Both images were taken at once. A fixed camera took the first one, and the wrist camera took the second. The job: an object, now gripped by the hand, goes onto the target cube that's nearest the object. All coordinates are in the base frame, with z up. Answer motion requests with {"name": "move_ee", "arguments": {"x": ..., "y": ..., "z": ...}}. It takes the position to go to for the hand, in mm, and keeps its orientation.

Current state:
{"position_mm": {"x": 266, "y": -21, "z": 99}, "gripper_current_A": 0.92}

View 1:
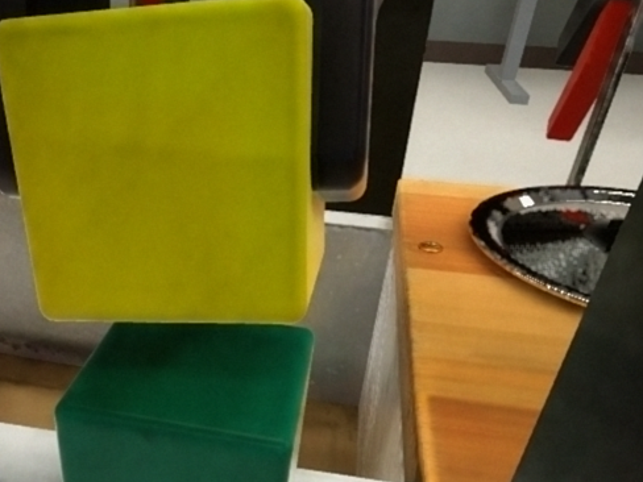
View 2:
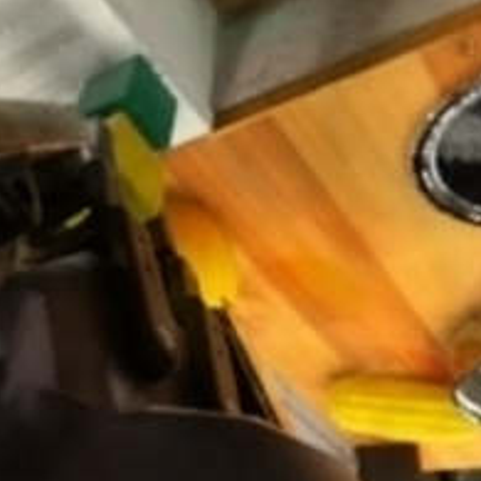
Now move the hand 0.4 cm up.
{"name": "move_ee", "arguments": {"x": 266, "y": -21, "z": 103}}
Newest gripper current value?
0.92 A
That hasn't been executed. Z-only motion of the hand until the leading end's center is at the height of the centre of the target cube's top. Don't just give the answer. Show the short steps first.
Now at {"x": 266, "y": -21, "z": 99}
Move by {"x": 0, "y": 0, "z": -11}
x: 266 + 0 = 266
y: -21 + 0 = -21
z: 99 - 11 = 88
=> {"name": "move_ee", "arguments": {"x": 266, "y": -21, "z": 88}}
